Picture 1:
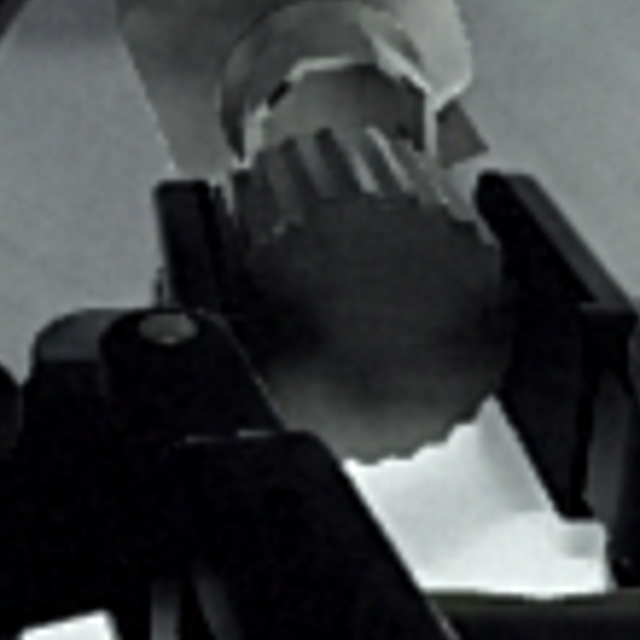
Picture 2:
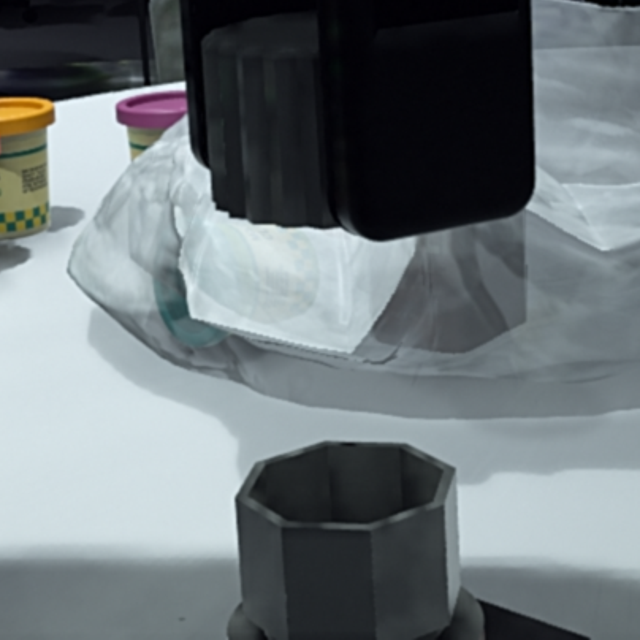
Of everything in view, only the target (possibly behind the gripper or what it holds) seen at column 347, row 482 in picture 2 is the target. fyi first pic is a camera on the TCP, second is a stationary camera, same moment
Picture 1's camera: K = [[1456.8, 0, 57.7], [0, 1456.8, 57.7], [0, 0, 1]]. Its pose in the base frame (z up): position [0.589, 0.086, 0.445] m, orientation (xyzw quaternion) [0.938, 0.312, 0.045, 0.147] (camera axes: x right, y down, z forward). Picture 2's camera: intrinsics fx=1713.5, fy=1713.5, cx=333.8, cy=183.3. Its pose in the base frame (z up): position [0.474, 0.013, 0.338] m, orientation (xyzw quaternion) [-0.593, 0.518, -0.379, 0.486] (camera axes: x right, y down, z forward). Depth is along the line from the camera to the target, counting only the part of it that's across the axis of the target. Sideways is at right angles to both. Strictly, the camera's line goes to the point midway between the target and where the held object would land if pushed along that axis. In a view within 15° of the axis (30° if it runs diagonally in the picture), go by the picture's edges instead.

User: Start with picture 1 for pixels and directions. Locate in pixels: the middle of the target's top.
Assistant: [345, 143]

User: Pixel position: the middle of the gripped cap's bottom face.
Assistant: [334, 258]

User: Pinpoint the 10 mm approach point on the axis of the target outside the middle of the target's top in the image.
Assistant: [358, 170]

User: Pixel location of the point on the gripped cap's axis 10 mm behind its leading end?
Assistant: [351, 297]

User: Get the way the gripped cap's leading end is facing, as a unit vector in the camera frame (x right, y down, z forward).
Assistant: [-0.01, -0.30, 0.95]

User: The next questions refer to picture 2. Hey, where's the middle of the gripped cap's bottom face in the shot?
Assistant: [358, 191]

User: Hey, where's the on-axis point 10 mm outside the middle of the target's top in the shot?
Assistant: [343, 405]

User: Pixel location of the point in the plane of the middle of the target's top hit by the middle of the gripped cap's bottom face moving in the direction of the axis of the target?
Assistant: [374, 507]

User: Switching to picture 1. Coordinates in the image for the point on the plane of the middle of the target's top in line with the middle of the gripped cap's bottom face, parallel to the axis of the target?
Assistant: [286, 139]

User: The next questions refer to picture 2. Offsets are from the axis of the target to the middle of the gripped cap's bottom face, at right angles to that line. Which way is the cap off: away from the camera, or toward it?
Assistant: toward

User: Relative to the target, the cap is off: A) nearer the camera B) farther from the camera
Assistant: A

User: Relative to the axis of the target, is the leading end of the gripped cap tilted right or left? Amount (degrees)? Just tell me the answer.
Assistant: 0.6 deg right

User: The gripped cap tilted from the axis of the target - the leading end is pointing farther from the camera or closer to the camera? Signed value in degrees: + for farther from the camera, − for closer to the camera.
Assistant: -0.5
